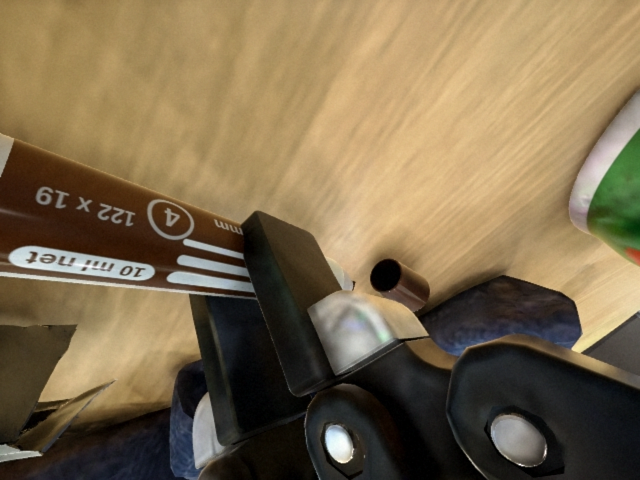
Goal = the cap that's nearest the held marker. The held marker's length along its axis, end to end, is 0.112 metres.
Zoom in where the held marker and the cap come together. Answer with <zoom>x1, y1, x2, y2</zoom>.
<zoom>300, 230, 420, 350</zoom>
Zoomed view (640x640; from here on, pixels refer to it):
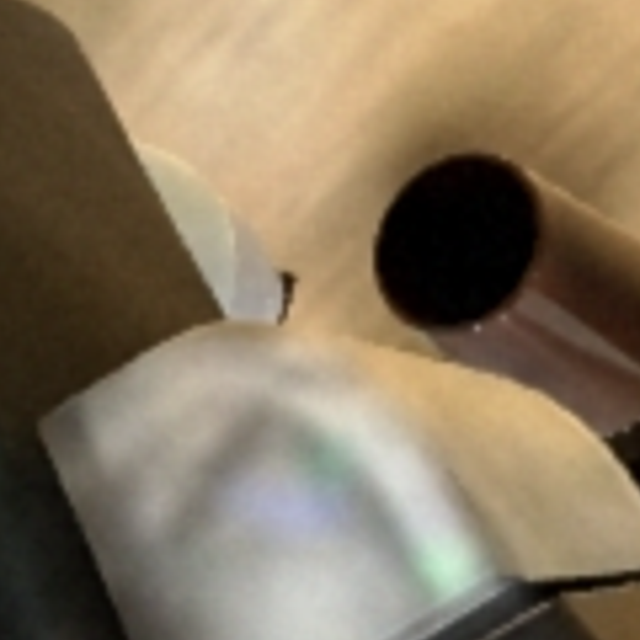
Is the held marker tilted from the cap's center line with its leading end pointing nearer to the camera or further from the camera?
Further
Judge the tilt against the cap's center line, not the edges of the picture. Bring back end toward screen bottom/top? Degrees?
Toward screen top, 6.8°
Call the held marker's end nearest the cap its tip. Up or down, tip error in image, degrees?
Up 6.8°
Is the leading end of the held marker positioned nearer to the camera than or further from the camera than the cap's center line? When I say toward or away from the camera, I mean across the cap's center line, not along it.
Further
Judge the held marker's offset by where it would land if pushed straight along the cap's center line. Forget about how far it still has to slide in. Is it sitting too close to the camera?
No
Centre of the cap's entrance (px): x=455, y=240
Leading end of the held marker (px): x=289, y=301
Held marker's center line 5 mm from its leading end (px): x=255, y=293
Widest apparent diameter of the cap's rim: 177 px
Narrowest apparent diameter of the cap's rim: 147 px
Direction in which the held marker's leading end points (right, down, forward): [0.58, 0.25, 0.77]
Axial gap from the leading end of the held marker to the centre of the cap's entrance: 1.0 cm
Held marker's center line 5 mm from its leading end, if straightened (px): x=249, y=279
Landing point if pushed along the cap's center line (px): x=362, y=342
